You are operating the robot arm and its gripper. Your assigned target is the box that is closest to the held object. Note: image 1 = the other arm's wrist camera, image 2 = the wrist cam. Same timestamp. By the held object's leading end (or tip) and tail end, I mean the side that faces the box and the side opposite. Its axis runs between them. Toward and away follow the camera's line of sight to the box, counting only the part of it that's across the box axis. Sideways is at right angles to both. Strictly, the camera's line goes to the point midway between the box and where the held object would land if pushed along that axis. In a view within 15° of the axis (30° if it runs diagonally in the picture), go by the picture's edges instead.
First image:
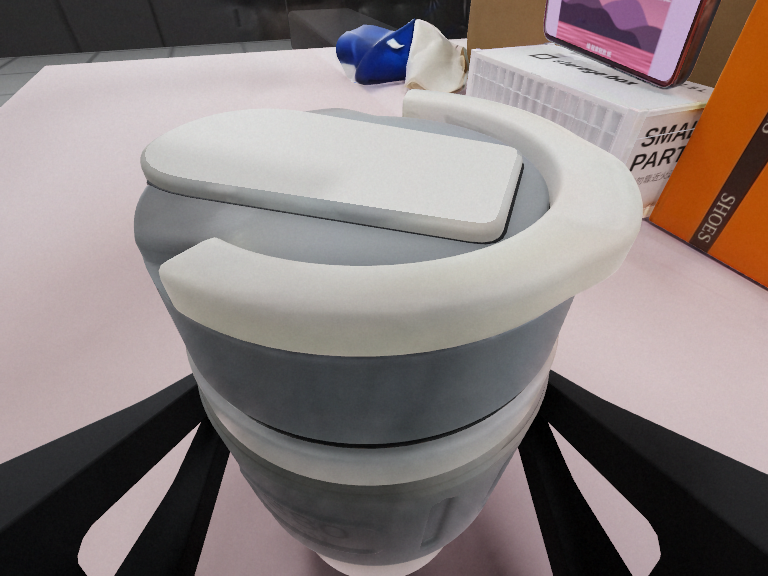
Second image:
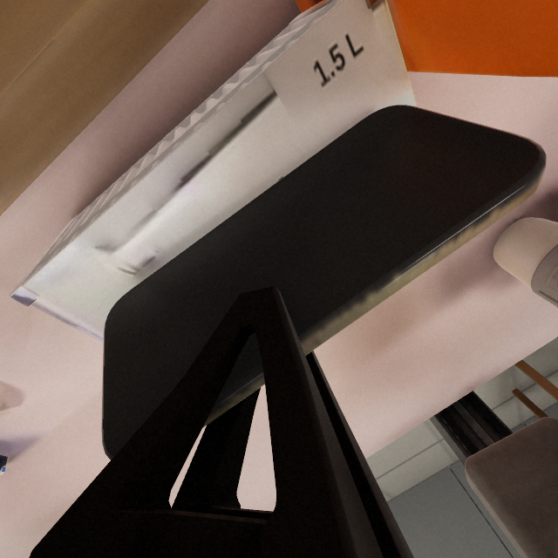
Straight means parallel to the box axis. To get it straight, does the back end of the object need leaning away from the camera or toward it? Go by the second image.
Toward the camera
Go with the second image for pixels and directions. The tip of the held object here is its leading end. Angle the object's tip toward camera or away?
away
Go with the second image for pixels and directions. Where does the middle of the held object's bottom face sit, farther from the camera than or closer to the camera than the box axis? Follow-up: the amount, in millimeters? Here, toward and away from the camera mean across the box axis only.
10.4 mm closer
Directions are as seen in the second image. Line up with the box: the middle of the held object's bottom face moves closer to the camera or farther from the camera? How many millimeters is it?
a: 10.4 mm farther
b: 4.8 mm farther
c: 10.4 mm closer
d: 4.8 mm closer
a
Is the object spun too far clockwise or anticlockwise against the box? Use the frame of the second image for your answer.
clockwise
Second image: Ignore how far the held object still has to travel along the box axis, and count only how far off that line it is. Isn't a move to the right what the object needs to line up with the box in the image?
No
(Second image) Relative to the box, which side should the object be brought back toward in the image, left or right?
Left
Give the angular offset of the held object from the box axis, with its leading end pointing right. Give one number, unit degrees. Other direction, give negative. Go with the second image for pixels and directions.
-5
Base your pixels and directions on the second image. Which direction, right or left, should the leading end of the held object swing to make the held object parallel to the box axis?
Right
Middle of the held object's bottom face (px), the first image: [600, 61]
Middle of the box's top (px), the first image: [583, 68]
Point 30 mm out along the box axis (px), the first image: [596, 27]
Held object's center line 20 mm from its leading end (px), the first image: [607, 33]
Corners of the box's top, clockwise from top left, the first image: [471, 50], [550, 43], [744, 95], [639, 112]
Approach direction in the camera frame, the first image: [0.00, 0.75, 0.67]
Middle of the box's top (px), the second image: [245, 229]
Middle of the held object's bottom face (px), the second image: [247, 212]
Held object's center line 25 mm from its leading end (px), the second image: [267, 239]
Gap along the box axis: 6.6 mm
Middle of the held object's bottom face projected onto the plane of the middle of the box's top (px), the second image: [245, 208]
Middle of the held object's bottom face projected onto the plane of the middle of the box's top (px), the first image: [597, 69]
